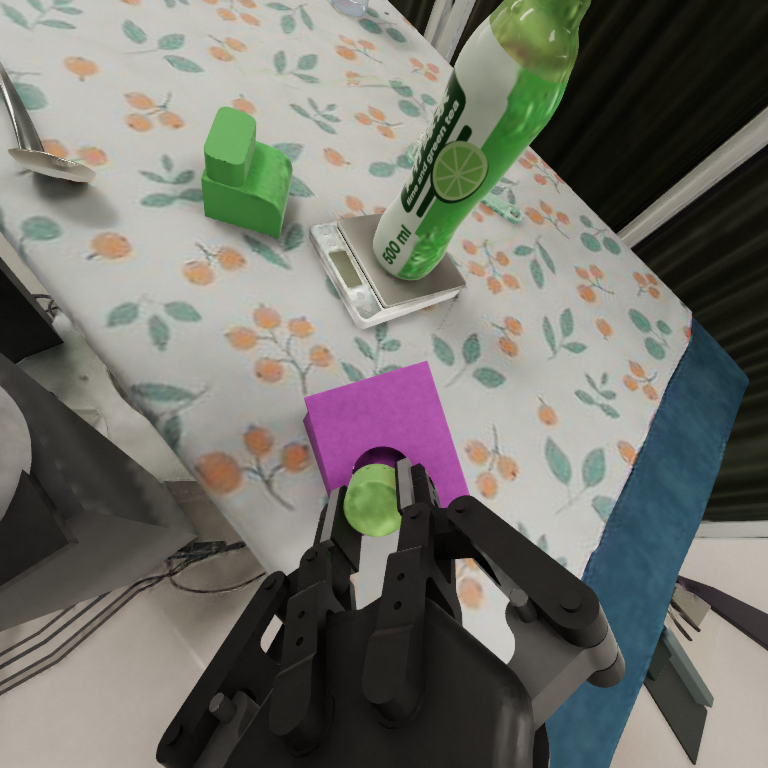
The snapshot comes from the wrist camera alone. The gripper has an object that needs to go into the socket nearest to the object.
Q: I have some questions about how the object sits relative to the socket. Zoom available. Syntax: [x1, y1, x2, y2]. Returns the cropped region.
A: [310, 410, 470, 570]
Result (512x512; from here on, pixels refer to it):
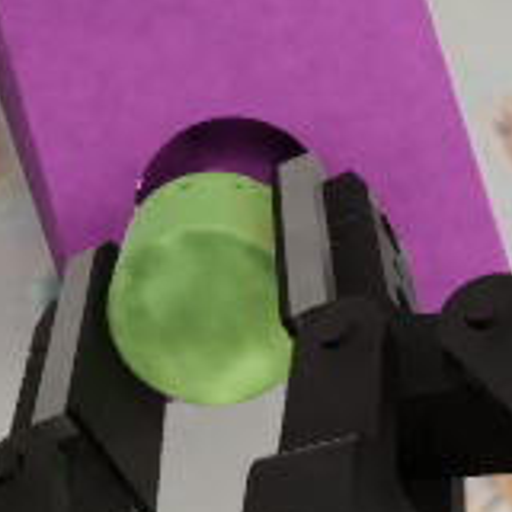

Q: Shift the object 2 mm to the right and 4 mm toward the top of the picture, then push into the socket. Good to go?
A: Not yet. Swing the object's tail end 5° to the right and 18° toward the top of the picture, pivoting on its leading end. Then make that move, and push it straight in.
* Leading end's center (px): (218, 259)
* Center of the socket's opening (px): (233, 217)
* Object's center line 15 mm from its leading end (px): (208, 312)
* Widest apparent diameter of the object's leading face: 193 px
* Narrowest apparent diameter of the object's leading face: 172 px
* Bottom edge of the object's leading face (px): (220, 345)

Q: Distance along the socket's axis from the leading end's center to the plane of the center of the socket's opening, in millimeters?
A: Unclear when looking along the axis: roughly 8 to 30 mm. A side view would settle it.
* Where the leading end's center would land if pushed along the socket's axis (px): (218, 243)
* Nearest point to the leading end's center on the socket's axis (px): (233, 232)
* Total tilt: 19°
